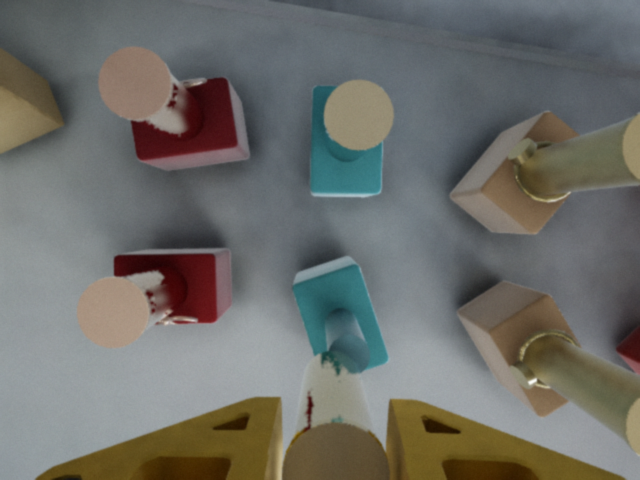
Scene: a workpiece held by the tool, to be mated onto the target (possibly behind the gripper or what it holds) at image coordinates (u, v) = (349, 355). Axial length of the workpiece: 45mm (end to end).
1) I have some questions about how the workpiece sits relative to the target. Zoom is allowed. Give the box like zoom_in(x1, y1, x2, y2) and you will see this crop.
zoom_in(270, 330, 400, 460)
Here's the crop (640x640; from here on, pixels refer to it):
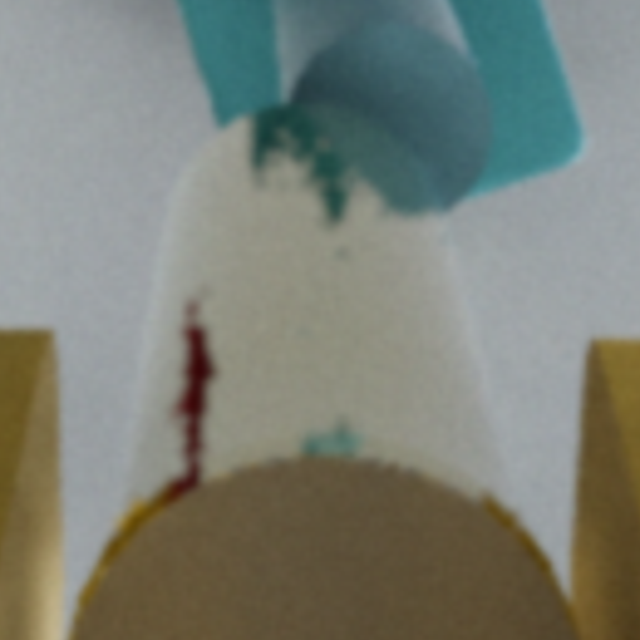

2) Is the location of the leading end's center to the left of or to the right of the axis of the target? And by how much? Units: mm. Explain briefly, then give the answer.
Leading end at [305, 242], target at [389, 127]
Gap along the axis ≈ 1.8 mm
Pushed straight on, it lands at [304, 231]
Its miss has a component of 85.8 px to the left
Scale that way ≈ 22.38 px/mm
Offset = 85.8 / 22.38 = 3.8 mm
Answer: Left, 3.8 mm

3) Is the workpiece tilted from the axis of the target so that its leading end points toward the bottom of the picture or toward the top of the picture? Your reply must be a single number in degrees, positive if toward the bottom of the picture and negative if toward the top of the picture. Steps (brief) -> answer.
Leading end at [305, 242]
30 mm back along its center line: [316, 509]
If it were straight, that would be at [334, 502]
The difference has a component of 7.0 px toward the bottom of the picture
At about 30.01 px/mm, that's 7.0 / 30.01 = 0.2 mm
Its tail end leans asin(0.2 / 30) = 0° that way
Answer: 0

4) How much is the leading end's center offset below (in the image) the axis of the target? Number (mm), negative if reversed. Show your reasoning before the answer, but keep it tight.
Leading end at [305, 242], target at [389, 127]
Gap along the axis ≈ 1.8 mm
Pushed straight on, it lands at [304, 231]
Its miss has a component of 104.0 px toward the bottom of the picture
Scale that way ≈ 22.22 px/mm
Offset = 104.0 / 22.22 = 4.7 mm
Answer: 4.7

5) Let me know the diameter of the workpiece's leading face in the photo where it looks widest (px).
285 px

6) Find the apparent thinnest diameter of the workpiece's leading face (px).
279 px

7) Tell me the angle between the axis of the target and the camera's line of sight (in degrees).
14°

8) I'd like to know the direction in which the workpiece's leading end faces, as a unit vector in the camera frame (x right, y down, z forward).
[0.01, -0.04, 1.00]
